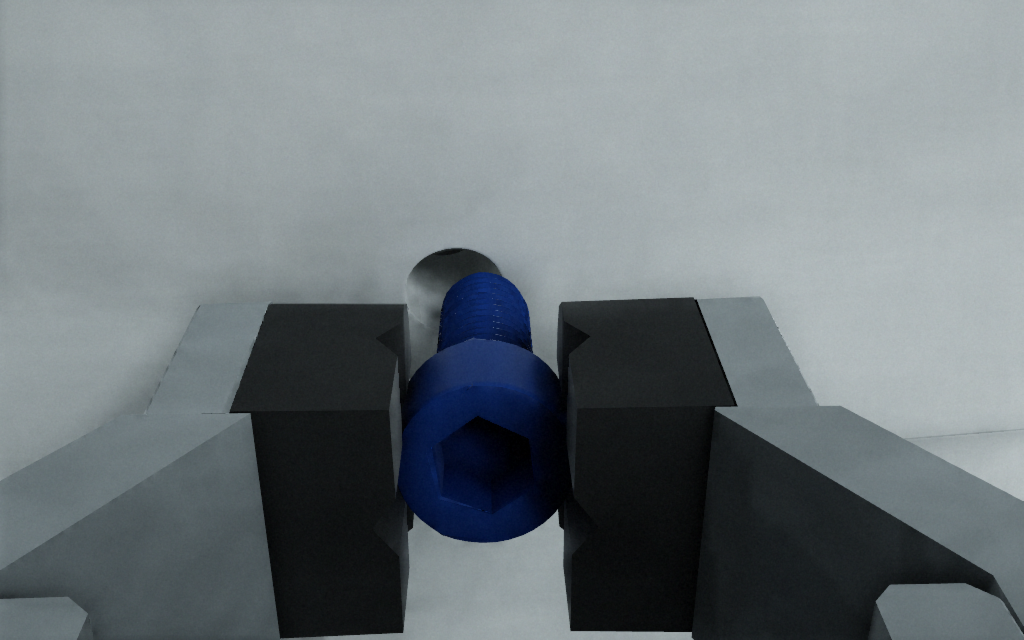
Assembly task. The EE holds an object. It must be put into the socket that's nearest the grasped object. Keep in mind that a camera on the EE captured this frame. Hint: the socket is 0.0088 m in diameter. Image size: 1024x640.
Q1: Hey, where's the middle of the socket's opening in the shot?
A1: x=454, y=291

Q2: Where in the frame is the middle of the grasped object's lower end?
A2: x=484, y=313

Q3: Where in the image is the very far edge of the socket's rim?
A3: x=461, y=331

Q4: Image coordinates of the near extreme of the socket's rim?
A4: x=446, y=250

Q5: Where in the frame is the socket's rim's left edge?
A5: x=406, y=300

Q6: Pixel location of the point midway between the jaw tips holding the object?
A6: x=484, y=374

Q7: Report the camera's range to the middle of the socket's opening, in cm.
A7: 10.0 cm

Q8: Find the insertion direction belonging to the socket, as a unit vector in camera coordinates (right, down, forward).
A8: [-0.13, -0.57, 0.81]

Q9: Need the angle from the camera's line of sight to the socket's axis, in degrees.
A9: 33

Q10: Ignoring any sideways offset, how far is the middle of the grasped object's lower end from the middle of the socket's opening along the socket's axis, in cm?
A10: 0.1 cm

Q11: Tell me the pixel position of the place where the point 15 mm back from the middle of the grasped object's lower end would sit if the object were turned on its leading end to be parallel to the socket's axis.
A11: x=505, y=419

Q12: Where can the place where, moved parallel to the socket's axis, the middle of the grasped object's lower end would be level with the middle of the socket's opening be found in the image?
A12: x=483, y=305

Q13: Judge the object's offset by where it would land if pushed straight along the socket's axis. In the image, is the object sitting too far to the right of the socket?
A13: Yes

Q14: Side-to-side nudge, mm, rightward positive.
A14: -2 mm

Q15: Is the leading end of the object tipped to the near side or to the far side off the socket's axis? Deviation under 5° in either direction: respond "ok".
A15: Far side

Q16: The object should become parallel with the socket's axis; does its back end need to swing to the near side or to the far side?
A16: Far side

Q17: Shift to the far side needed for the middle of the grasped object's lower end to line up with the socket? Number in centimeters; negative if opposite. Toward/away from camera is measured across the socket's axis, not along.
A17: -0.2

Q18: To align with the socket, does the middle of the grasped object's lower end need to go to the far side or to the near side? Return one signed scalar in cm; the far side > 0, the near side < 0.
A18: -0.2

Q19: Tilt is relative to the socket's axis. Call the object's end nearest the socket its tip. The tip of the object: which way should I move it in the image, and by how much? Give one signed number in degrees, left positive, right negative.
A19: 4°

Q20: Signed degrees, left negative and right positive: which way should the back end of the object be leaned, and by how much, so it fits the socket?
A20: +4°
